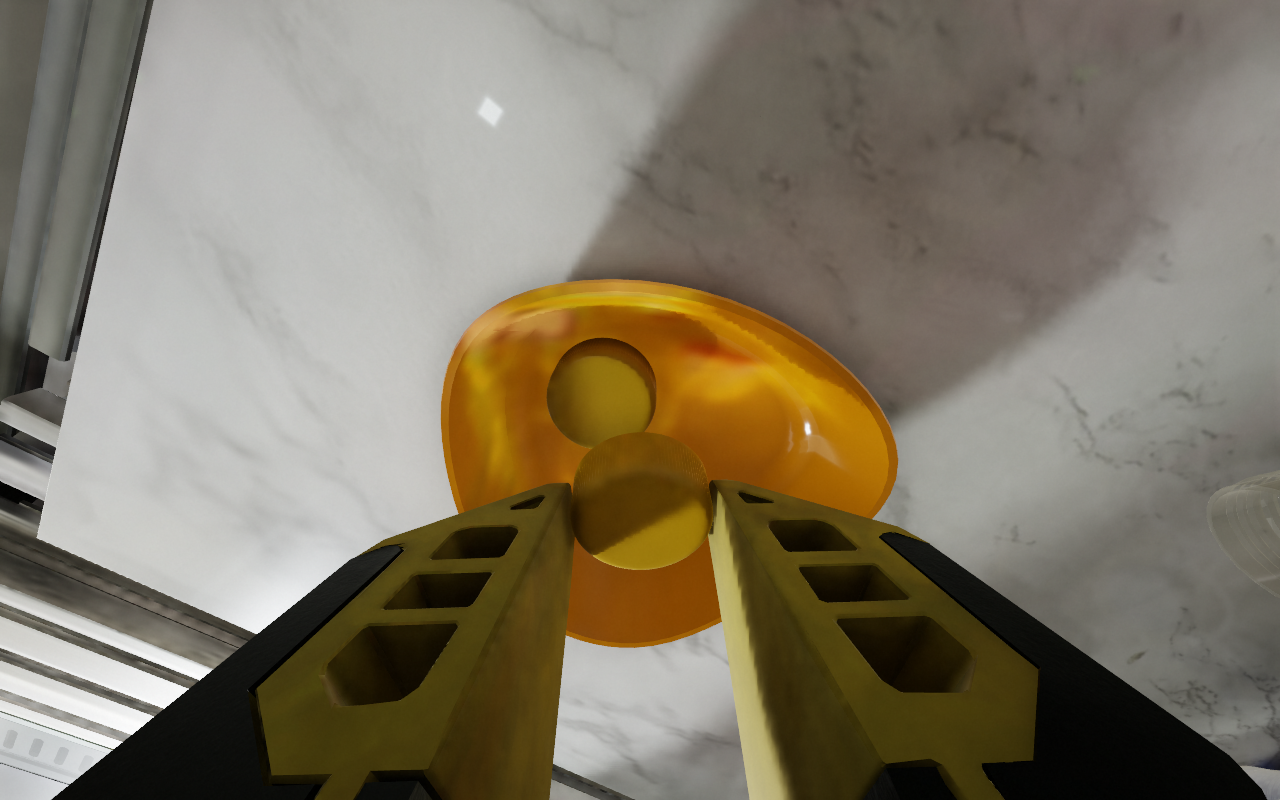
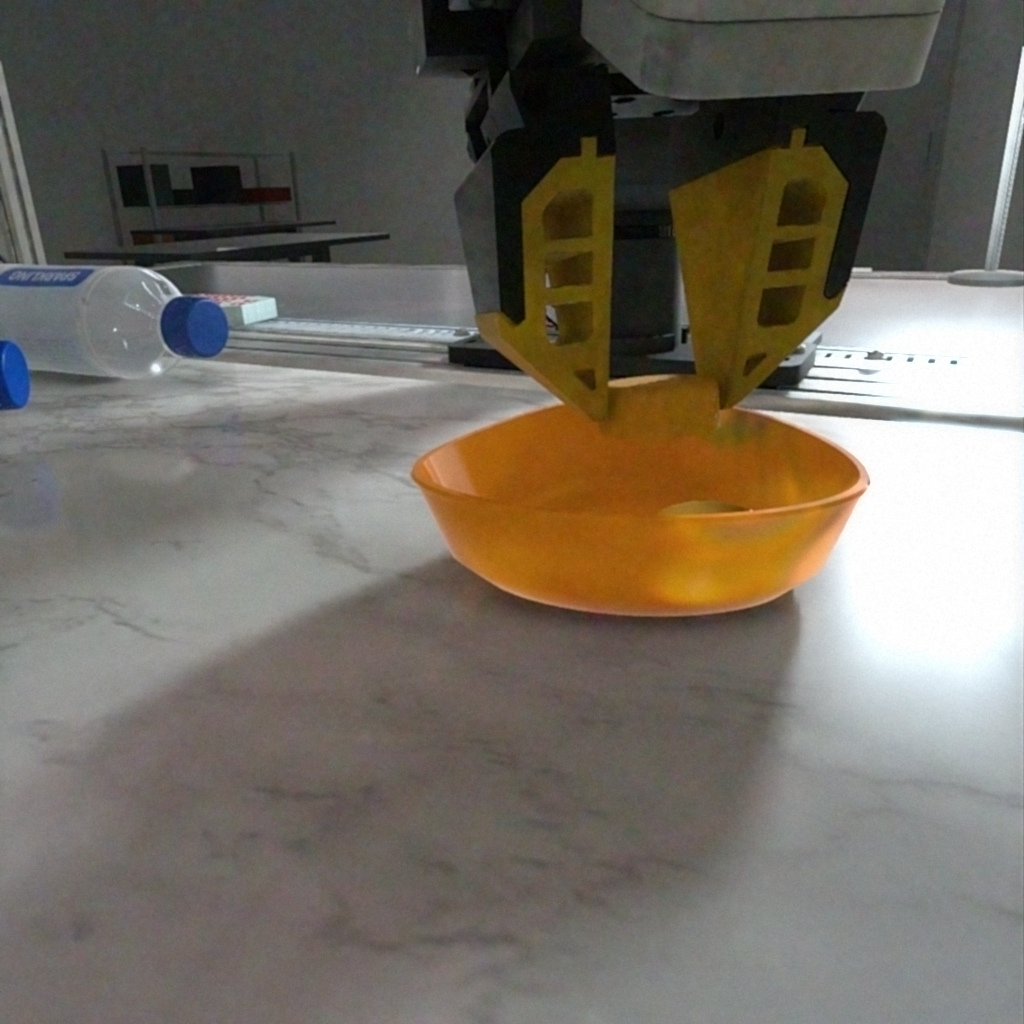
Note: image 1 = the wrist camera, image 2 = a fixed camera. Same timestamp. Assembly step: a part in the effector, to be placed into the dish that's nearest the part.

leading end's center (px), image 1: (640, 485)
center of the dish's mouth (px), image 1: (658, 491)
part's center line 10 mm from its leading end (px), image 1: (641, 518)
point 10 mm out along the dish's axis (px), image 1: (659, 517)
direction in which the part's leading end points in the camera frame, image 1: [-0.02, -0.51, 0.86]
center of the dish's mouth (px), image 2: (633, 448)
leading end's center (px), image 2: (658, 429)
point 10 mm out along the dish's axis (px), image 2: (634, 411)
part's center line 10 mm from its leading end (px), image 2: (656, 389)
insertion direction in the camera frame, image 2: [0.03, 0.93, 0.37]
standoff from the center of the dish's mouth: 6.5 mm
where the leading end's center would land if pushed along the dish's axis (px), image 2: (657, 454)
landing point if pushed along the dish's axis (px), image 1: (640, 470)
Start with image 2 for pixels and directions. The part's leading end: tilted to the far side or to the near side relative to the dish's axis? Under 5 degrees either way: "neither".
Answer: near side
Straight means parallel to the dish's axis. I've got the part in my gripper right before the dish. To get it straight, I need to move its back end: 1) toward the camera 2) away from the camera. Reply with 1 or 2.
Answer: 1
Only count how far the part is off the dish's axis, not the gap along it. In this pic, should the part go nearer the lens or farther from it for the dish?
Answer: Farther
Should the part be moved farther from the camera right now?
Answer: Yes
